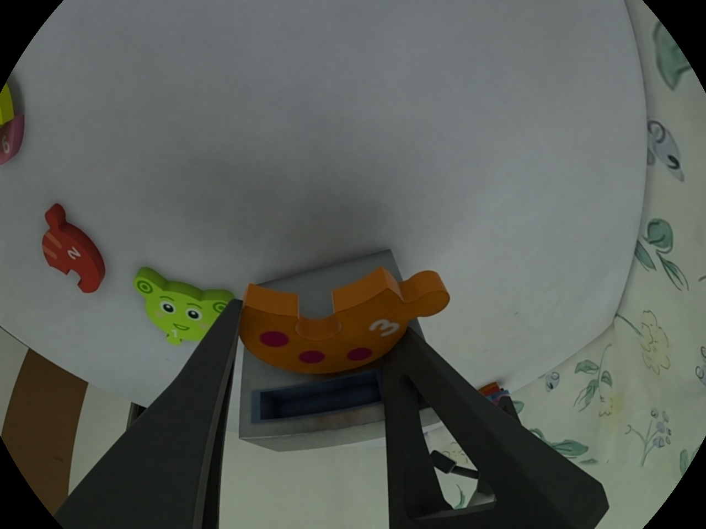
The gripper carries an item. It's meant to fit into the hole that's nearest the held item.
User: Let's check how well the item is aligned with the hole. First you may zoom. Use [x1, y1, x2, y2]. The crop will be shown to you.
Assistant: [180, 170, 500, 490]
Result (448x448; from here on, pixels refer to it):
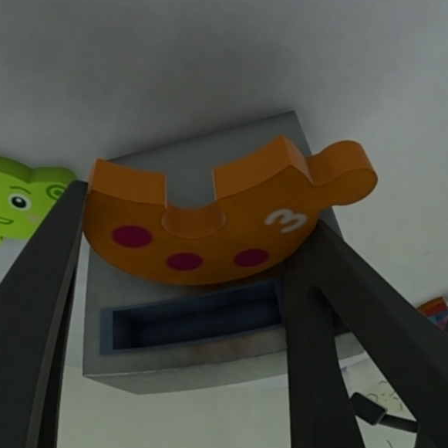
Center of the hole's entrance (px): x=190, y=319
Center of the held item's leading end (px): x=230, y=267
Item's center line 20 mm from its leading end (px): x=207, y=228
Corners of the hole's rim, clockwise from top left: x=112, y=311, x=273, y=281, x=282, y=323, x=112, y=350
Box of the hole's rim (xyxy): [112, 281, 282, 350]
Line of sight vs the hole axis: 26°
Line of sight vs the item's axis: 30°
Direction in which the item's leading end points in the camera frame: [0.24, 0.70, 0.67]
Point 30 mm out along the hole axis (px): x=140, y=272
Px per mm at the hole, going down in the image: 3.6
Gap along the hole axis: 2.2 mm
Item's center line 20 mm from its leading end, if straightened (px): x=209, y=229
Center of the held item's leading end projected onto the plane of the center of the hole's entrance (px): x=232, y=270
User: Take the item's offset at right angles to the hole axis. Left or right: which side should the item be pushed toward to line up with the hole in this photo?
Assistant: left
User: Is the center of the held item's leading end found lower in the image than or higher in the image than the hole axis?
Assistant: Higher
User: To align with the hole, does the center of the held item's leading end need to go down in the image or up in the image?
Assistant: Down
